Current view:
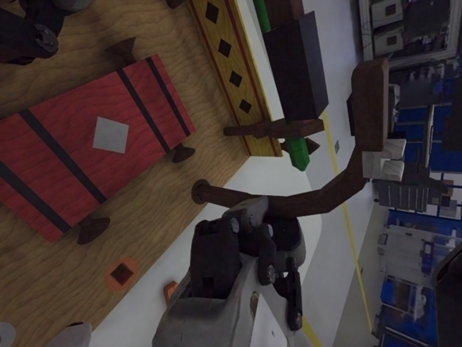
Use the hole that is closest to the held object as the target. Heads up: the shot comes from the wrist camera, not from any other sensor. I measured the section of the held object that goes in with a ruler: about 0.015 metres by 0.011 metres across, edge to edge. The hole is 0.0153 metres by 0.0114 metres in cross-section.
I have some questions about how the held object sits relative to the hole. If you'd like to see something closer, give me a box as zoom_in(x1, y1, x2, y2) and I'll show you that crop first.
zoom_in(160, 140, 260, 240)
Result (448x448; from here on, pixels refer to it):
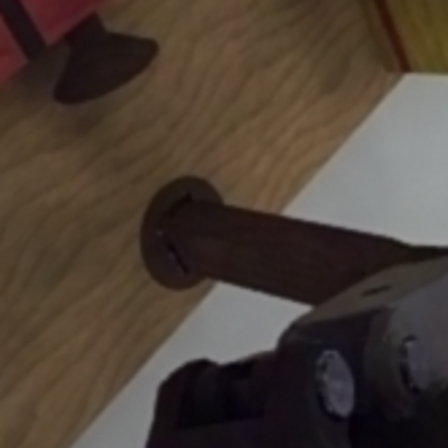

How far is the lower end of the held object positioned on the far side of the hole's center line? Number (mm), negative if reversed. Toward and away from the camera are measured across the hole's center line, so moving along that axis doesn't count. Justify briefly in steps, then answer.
Leading end at [185, 234], hole at [185, 233]
Gap along the axis ≈ 2.3 mm
Pushed straight in, it lands at [179, 233]
Its miss has a component of 6.0 px closer to the camera
Scale that way ≈ 3.12 px/mm
Offset = 6.0 / 3.12 = 1.9 mm
=> -1.9

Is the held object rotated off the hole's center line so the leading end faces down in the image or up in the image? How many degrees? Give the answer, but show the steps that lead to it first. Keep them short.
Leading end at [185, 234]
50 mm back along its center line: [346, 272]
If it were straight, that would be at [344, 265]
The difference has a component of 5.6 px down in the image
At about 4.85 px/mm, that's 5.6 / 4.85 = 1.2 mm
Its back end leans asin(1.2 / 50) = 1° that way, so its leading end points up in the image
=> Up, 1 deg

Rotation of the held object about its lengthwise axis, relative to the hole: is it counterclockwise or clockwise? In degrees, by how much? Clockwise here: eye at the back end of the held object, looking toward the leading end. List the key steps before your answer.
Across its leading end, its midline runs from [173, 247] to [198, 221]
Matched to the hole, that would run from [173, 247] to [198, 221]
So it's rolled about 0°
=> 0 deg

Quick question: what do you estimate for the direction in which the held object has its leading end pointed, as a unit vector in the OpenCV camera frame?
[-0.75, -0.10, 0.65]

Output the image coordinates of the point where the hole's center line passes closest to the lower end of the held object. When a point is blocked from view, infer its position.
[192, 234]

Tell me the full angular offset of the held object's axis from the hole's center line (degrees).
2 deg
